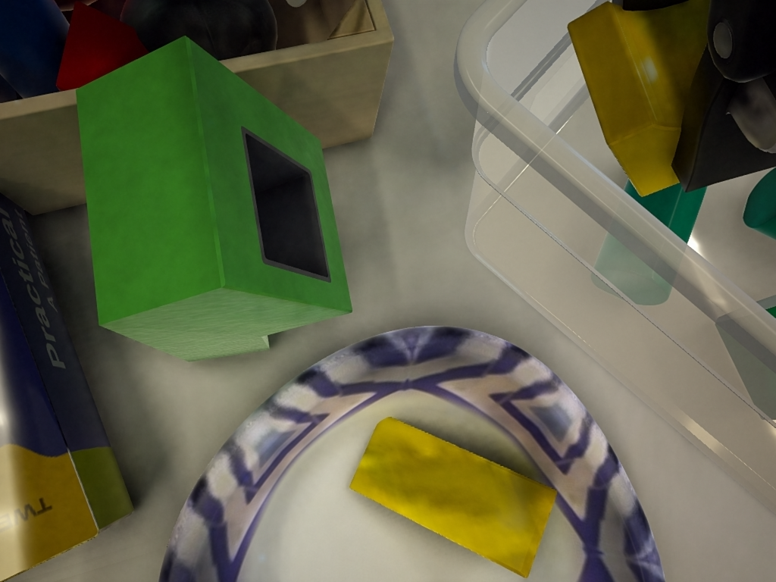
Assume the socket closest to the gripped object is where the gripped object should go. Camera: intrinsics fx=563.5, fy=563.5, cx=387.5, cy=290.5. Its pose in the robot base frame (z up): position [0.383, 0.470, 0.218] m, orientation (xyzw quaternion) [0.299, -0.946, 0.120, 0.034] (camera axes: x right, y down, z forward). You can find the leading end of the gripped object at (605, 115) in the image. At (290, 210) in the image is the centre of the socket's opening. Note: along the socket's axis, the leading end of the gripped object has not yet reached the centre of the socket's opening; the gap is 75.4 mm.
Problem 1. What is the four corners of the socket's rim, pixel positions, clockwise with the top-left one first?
(244, 132), (309, 173), (328, 277), (265, 258)
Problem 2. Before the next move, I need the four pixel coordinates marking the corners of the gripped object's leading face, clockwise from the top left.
(565, 23), (604, 93), (640, 198), (606, 145)
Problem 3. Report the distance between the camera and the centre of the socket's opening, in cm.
14.4 cm
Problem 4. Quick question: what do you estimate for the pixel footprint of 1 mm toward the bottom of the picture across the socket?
4.1
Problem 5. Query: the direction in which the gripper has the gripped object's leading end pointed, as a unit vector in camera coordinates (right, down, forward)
[-0.81, 0.32, 0.50]
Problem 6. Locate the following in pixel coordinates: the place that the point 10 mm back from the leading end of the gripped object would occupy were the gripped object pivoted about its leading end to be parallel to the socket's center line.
(655, 99)
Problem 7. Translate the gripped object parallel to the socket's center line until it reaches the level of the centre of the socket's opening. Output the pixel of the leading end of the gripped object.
(299, 219)
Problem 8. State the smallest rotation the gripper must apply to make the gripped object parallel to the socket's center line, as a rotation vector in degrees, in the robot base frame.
[8, -10, -3]
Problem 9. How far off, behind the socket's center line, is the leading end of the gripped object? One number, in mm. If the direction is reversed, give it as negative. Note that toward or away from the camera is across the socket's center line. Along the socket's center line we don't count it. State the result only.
3.5
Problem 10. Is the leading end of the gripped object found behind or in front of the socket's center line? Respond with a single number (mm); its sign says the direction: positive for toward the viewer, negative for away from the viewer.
-3.5
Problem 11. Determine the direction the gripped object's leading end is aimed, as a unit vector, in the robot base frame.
[0.48, 0.58, -0.66]
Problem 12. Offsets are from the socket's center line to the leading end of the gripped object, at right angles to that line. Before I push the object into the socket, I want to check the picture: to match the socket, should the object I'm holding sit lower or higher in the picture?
higher
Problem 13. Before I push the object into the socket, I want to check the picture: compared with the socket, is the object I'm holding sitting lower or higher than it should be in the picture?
lower
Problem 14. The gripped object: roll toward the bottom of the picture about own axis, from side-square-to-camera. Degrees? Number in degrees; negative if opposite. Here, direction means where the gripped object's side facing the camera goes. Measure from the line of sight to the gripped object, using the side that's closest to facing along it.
-31.0
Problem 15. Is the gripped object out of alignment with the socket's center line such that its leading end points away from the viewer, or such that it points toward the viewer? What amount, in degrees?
away, 10.4°
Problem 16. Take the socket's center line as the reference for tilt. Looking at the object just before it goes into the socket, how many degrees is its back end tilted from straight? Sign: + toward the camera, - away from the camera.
+10.4°
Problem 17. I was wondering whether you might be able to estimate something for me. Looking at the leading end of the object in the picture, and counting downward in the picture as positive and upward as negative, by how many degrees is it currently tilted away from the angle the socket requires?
+7.3°
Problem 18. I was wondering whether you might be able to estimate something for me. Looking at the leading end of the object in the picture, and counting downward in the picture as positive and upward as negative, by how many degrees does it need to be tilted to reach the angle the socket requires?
-7.3°
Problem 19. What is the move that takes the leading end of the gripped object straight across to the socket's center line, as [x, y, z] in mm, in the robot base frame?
[2.3, 0.7, 3.7]
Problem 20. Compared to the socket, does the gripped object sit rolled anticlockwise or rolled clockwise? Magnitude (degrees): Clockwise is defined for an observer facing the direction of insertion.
clockwise, 9.0°
